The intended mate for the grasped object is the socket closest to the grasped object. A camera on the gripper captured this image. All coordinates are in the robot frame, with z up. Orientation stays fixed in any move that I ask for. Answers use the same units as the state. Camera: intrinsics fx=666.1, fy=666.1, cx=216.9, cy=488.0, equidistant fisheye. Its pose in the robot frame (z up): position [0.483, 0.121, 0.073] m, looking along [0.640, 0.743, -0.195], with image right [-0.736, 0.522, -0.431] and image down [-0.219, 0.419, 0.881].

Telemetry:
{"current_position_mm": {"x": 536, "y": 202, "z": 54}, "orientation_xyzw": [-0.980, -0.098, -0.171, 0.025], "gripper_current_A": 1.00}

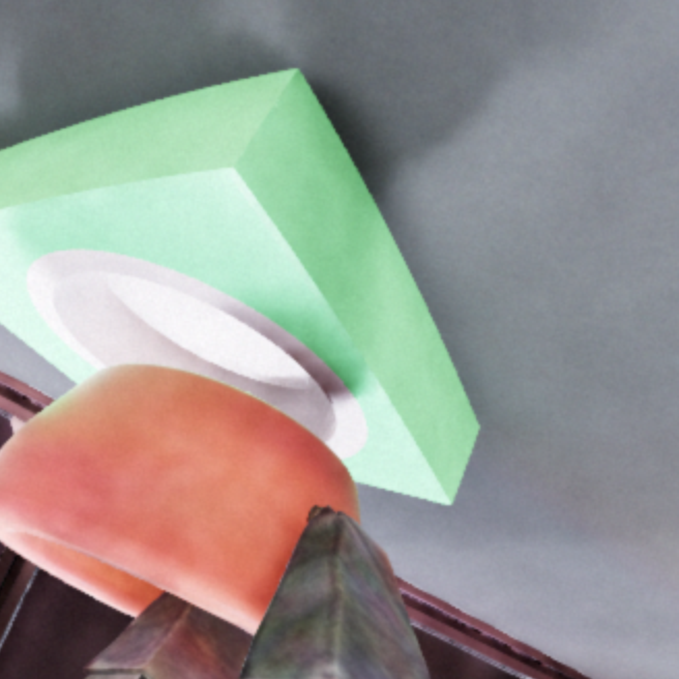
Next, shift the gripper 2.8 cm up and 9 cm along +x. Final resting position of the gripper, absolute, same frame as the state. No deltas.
{"x": 626, "y": 202, "z": 82}
